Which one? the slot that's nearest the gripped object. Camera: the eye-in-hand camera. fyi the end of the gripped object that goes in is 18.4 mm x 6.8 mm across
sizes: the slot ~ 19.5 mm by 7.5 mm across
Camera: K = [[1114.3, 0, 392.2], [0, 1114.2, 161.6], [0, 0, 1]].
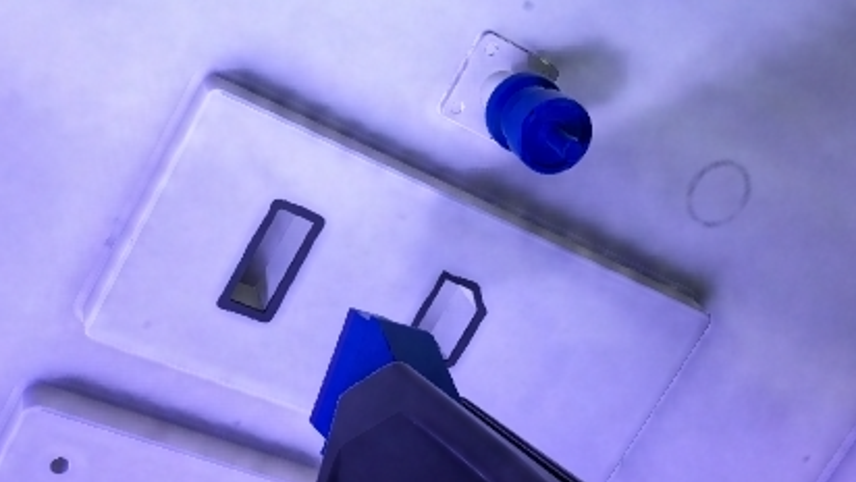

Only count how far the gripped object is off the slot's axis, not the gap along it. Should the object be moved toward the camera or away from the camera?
toward the camera
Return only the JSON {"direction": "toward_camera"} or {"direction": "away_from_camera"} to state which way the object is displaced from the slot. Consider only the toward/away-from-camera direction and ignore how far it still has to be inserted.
{"direction": "away_from_camera"}
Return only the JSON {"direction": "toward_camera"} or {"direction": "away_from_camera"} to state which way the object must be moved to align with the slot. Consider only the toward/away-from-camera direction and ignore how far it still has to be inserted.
{"direction": "toward_camera"}
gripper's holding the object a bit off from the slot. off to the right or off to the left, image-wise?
to the right
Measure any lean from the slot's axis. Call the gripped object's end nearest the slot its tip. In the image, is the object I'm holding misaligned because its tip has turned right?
No
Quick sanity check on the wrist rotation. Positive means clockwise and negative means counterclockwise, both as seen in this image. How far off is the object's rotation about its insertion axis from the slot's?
-5°
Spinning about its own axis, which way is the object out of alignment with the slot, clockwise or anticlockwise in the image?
It's out anticlockwise.
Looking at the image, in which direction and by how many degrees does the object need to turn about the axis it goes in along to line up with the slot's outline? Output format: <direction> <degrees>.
clockwise 5
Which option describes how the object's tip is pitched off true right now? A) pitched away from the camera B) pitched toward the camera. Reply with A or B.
A
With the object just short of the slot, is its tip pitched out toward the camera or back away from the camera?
Back away from the camera
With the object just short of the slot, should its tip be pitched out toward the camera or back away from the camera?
Out toward the camera
